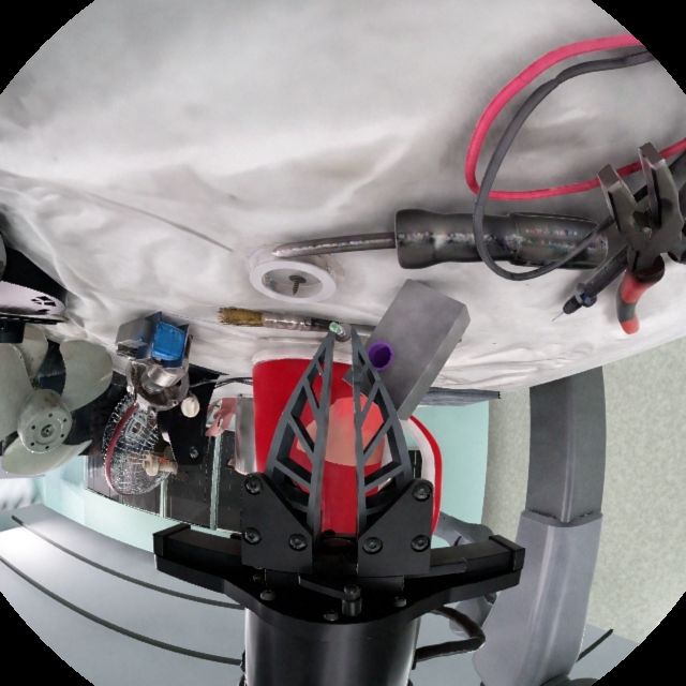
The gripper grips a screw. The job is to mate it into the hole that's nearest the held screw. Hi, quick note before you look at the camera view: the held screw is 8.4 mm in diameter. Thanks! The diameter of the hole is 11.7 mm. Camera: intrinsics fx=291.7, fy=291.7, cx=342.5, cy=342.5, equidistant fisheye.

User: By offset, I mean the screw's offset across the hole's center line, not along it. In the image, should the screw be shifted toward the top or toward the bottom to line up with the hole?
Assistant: Toward the bottom
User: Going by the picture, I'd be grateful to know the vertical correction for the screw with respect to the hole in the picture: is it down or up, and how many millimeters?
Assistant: Down, 3.2 mm
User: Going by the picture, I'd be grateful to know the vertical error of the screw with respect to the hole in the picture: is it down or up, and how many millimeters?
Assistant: Up, 3.2 mm
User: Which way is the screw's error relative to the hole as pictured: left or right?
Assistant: Left
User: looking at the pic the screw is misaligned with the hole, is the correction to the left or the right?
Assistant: to the right
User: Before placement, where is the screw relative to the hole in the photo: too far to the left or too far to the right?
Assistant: It's too far to the left.
